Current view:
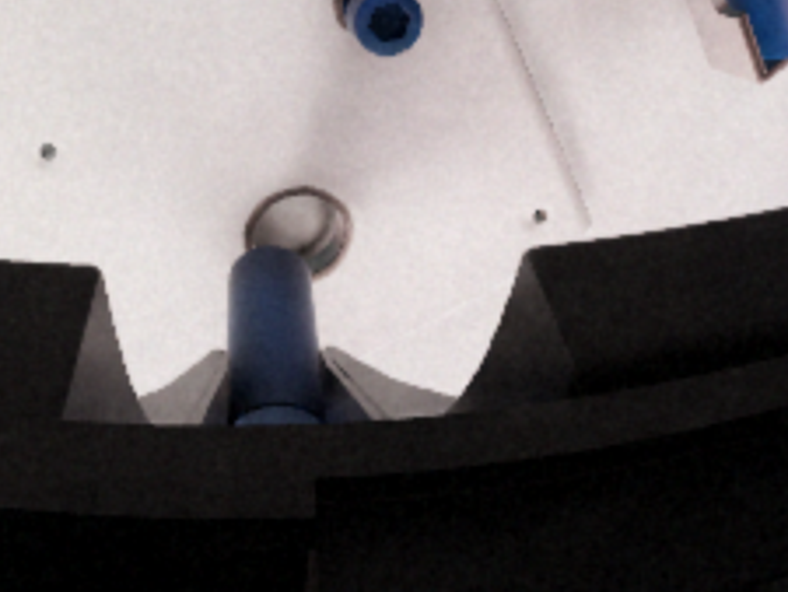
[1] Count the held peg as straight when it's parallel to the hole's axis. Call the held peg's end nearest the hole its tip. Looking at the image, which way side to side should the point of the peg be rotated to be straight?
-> Left

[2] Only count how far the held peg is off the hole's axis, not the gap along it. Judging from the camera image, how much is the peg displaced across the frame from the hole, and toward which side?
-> 8.5 mm toward the left

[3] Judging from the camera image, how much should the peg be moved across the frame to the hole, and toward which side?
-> 8.5 mm toward the right

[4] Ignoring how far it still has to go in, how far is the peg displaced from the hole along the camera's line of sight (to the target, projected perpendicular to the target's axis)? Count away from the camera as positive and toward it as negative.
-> +1.6 mm

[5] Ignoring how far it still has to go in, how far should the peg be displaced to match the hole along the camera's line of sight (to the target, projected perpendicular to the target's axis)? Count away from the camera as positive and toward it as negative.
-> -1.6 mm

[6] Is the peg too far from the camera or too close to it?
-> Too far from the camera, by 1.6 mm.

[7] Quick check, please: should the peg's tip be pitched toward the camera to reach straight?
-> No

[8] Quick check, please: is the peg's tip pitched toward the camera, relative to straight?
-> Yes

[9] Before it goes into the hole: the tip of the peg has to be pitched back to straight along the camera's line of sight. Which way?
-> Away from the lens
